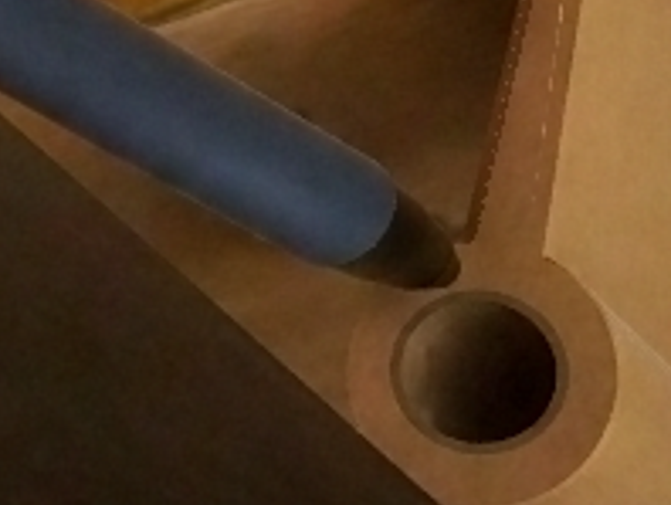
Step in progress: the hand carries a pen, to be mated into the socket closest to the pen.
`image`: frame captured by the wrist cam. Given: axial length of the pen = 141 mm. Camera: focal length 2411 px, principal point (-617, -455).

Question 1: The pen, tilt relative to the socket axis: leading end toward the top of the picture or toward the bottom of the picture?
Down

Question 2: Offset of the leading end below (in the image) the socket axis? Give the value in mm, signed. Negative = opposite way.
-6.8

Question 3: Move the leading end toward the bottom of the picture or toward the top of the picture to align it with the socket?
Down

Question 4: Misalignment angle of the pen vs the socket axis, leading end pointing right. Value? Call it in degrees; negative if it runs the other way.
13

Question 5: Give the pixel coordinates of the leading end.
(445, 270)

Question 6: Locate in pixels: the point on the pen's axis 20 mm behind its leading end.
(271, 170)

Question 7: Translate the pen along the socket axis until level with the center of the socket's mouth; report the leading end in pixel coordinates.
(462, 285)

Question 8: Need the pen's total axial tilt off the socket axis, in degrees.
15°
